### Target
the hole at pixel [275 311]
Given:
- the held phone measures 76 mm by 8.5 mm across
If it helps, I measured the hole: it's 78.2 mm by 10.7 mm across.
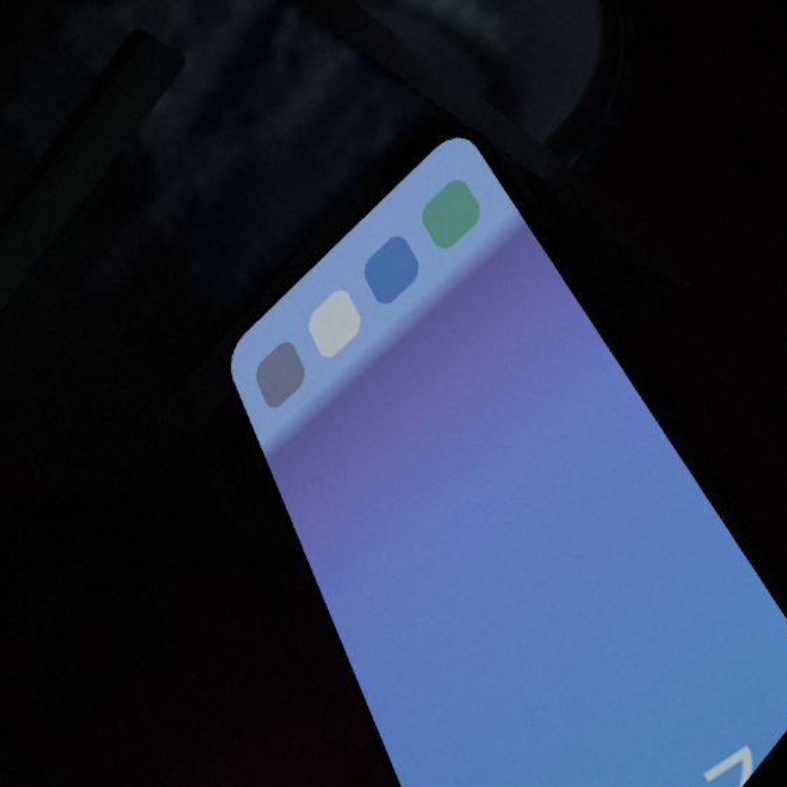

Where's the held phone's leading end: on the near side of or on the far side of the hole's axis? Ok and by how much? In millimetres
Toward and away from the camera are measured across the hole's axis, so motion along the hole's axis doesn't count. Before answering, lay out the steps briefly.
Leading end at (345, 244), hole at (275, 311)
Gap along the axis ≈ 3.2 mm
Pushed straight in, it lands at (342, 234)
Its miss has a component of 54.8 px to the near side
Scale that way ≈ 3.64 px/mm
Offset = 54.8 / 3.64 = 15.1 mm
Answer: 15.1 mm to the near side

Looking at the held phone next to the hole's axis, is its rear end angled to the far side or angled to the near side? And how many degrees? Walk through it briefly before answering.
If it were straight, the held phone would be seen about 39° from end-on
It's seen about 49° from end-on
Its rear end leans 49 - 39 = 10° to the far side, so its leading end points to the near side
Answer: 10° to the far side

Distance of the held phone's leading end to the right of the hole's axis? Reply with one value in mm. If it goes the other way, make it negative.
18.4

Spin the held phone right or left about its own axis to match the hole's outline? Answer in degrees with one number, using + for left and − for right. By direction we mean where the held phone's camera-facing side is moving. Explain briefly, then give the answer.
Across its leading end, its midline runs from (240, 346) to (461, 132)
Matched to the hole, that would run from (249, 349) to (452, 126)
So it's rolled about 5° right
Answer: 5

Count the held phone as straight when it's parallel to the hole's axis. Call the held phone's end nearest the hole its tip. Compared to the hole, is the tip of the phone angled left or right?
Left.

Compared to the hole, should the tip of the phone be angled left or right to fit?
Right.
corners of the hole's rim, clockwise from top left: (370, 171), (409, 195), (194, 433), (153, 418)
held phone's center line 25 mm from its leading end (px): (391, 330)
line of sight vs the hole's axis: 41°
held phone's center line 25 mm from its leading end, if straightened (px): (374, 321)
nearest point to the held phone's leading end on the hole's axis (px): (278, 321)
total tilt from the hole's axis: 11°
